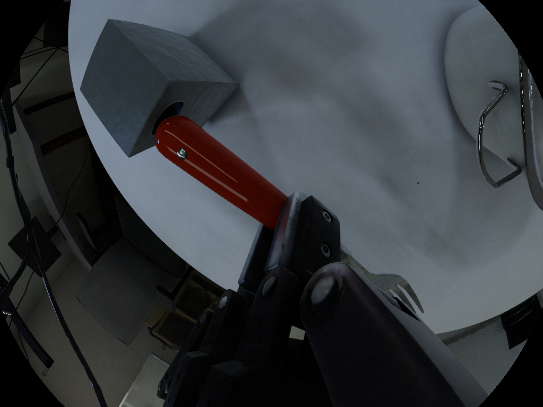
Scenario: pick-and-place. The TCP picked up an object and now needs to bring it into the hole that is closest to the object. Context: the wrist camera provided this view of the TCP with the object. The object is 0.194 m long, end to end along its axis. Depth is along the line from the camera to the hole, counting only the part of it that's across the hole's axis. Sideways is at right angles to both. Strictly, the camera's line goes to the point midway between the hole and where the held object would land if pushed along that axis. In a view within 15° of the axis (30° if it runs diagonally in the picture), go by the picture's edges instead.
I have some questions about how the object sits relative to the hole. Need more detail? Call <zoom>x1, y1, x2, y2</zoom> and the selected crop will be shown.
<zoom>80, 70, 280, 270</zoom>
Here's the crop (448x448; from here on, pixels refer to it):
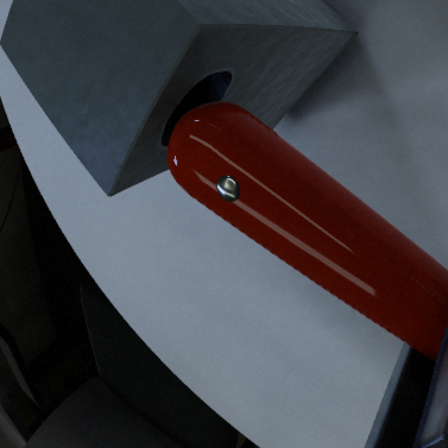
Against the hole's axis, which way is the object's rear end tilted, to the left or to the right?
right
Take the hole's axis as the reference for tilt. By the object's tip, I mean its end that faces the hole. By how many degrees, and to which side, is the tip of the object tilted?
11° to the left
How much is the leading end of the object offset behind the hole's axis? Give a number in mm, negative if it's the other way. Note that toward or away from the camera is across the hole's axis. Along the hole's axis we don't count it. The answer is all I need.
-6.4
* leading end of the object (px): [180, 126]
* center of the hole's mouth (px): [195, 109]
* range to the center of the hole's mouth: 9.4 cm
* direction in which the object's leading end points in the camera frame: [-0.78, -0.57, -0.26]
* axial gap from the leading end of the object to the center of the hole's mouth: 3.1 mm
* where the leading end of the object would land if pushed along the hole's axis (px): [170, 115]
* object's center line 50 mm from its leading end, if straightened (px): [364, 323]
